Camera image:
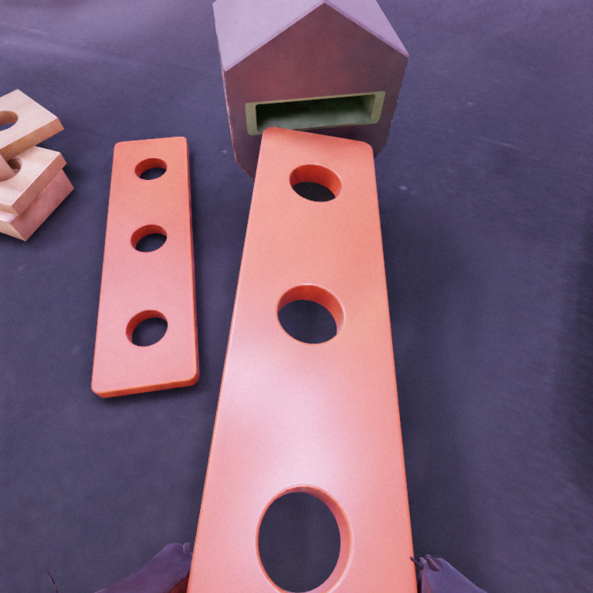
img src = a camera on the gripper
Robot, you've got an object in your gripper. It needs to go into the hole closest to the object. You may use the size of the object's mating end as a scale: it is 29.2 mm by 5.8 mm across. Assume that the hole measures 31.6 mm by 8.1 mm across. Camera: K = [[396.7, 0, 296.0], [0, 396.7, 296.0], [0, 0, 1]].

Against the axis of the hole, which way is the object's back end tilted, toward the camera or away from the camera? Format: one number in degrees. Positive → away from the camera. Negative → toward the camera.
-6

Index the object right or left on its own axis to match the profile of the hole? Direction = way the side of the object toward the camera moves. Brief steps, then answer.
Across its leading end, its midline runs from (264, 134) to (367, 150)
Matched to the hole, that would run from (264, 139) to (369, 145)
So it's rolled about 7° right
So: left

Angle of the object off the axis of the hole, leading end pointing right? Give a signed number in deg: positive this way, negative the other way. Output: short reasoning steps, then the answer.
Leading end at (316, 142)
50 mm back along its center line: (311, 300)
If it were straight, that would be at (368, 302)
The difference has a component of 52.4 px left
At about 4.98 px/mm, that's 52.4 / 4.98 = 10.5 mm
Its back end leans asin(10.5 / 50) = 12° that way, so its leading end points right
So: 12

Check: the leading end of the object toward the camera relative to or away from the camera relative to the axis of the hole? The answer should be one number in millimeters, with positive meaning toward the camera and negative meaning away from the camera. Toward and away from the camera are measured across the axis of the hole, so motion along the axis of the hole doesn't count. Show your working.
Leading end at (316, 142), hole at (315, 113)
Gap along the axis ≈ 5.6 mm
Pushed straight in, it lands at (312, 129)
Its miss has a component of 13.3 px away from the camera
Scale that way ≈ 3.17 px/mm
Offset = 13.3 / 3.17 = 4.2 mm
So: -4.2

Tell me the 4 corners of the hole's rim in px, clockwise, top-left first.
(255, 104), (375, 94), (370, 121), (257, 132)

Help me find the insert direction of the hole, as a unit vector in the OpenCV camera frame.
[-0.18, -0.84, 0.50]

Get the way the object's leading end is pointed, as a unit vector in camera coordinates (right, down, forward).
[0.05, -0.84, 0.54]

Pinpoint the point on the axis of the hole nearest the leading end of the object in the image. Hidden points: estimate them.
(320, 127)
